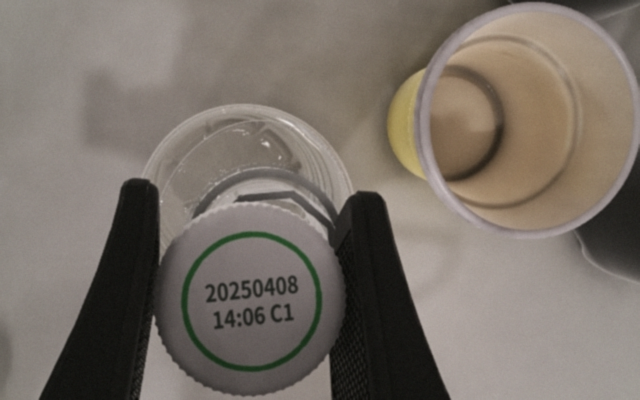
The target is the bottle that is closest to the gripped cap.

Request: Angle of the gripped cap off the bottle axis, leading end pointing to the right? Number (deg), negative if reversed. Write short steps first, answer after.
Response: Leading end at (246, 290)
10 mm back along its center line: (250, 298)
If it were straight, that would be at (250, 303)
The difference has a component of 0.3 px to the right
At about 6.16 px/mm, that's 0.3 / 6.16 = 0.0 mm
Its back end leans asin(0.0 / 10) = 0° that way
Answer: 0
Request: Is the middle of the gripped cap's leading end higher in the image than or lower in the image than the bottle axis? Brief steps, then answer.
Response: Leading end at (246, 290), bottle at (272, 258)
Gap along the axis ≈ 3.0 mm
Pushed straight on, it lands at (245, 286)
Its miss has a component of 27.1 px toward the bottom of the picture
Scale that way ≈ 5.47 px/mm
Offset = 27.1 / 5.47 = 5.0 mm
Answer: lower
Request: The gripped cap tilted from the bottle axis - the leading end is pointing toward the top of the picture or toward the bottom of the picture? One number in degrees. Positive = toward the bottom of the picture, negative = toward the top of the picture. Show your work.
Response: Leading end at (246, 290)
10 mm back along its center line: (250, 298)
If it were straight, that would be at (250, 303)
The difference has a component of 5.1 px toward the top of the picture
At about 6.04 px/mm, that's 5.1 / 6.04 = 0.8 mm
Its back end leans asin(0.8 / 10) = 5° that way, so its leading end points toward the bottom of the picture
Answer: 5
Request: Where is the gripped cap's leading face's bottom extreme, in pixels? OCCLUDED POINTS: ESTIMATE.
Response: (247, 378)
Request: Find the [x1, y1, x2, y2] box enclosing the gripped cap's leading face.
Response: [155, 201, 333, 378]
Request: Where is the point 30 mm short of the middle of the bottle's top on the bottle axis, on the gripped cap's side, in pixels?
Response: (294, 295)
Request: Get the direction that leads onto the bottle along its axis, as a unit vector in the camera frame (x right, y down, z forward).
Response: [-0.17, -0.09, 0.98]
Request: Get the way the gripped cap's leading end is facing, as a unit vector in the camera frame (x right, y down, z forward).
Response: [-0.17, -0.01, 0.99]
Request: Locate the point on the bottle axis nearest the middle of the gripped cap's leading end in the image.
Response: (274, 261)
